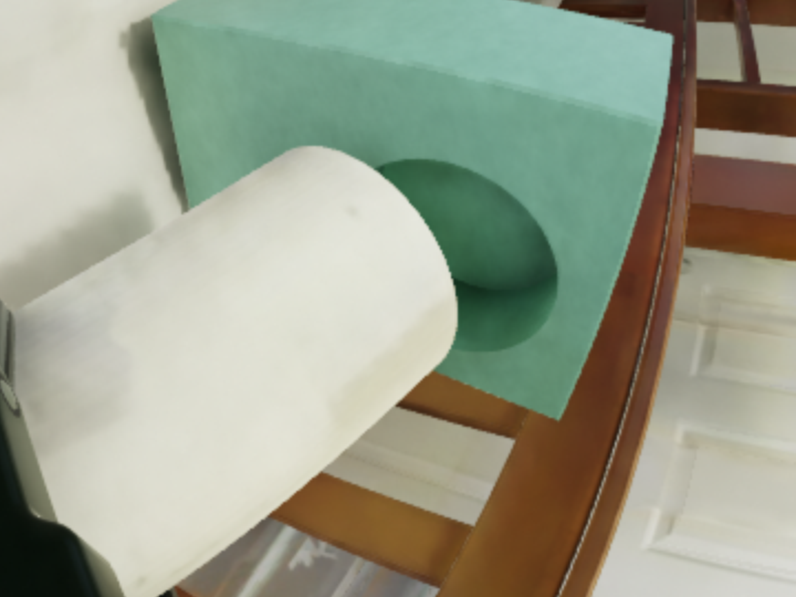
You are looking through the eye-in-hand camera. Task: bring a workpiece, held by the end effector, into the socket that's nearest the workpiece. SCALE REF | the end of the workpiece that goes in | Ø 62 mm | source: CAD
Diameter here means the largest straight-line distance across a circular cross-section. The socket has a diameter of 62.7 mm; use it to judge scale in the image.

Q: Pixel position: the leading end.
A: [353, 264]
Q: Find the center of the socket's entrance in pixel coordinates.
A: [443, 264]
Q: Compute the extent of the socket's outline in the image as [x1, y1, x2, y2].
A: [340, 158, 557, 351]
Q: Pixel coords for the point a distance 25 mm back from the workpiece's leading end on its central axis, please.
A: [275, 322]
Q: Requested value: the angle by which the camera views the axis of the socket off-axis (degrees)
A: 46
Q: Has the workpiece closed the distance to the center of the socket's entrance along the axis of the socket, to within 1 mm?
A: no
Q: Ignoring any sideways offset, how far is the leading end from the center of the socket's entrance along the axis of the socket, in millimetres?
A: 21.1 mm
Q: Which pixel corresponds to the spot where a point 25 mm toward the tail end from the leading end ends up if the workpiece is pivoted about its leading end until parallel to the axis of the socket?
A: [296, 335]
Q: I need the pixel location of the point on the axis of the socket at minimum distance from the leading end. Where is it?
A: [409, 318]
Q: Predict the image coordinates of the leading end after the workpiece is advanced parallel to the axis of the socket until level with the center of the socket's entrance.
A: [391, 214]
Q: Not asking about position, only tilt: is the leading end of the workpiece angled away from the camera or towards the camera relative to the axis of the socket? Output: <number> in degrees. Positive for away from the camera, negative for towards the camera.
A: -5
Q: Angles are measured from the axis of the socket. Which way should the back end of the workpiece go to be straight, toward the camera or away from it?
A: Toward the camera, by 5°.
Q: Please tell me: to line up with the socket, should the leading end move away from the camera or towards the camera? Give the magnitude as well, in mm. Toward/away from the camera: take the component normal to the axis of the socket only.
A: 4.0 mm away
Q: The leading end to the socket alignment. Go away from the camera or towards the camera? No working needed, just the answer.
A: away
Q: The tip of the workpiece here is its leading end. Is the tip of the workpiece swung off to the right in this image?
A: Yes.
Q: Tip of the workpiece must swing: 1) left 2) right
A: 1
